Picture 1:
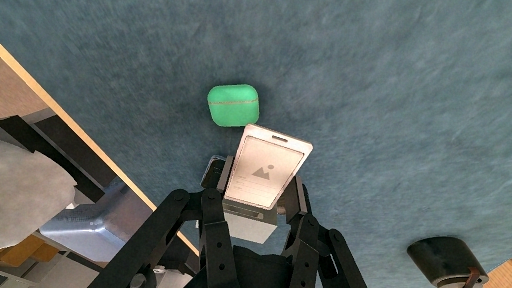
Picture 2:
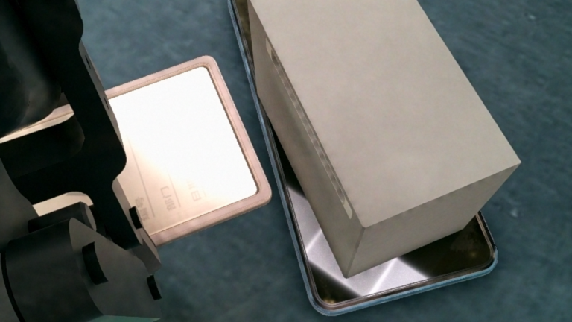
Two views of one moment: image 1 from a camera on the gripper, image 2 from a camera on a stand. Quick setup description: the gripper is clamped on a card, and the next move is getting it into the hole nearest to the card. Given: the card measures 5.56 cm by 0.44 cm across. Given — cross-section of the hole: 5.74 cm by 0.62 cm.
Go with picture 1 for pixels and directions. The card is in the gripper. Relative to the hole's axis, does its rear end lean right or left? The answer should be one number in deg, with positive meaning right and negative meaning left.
0

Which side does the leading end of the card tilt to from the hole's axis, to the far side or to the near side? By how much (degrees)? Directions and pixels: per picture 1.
1° to the near side
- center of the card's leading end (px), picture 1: (246, 202)
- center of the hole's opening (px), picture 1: (235, 209)
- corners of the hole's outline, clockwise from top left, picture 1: (212, 200), (259, 213), (259, 218), (210, 205)
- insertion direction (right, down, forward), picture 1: [-0.31, 0.76, 0.57]
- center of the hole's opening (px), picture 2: (305, 123)
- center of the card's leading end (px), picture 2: (242, 123)
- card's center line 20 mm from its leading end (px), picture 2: (182, 145)
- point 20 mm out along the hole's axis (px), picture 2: (246, 145)
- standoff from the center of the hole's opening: 18 mm
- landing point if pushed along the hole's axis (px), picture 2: (295, 103)
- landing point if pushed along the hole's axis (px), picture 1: (242, 211)

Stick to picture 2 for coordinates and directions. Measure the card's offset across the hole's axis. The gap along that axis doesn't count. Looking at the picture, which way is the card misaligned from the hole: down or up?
Up

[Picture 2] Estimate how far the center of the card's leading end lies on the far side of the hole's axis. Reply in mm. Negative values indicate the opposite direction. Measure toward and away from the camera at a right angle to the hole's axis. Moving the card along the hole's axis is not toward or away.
3
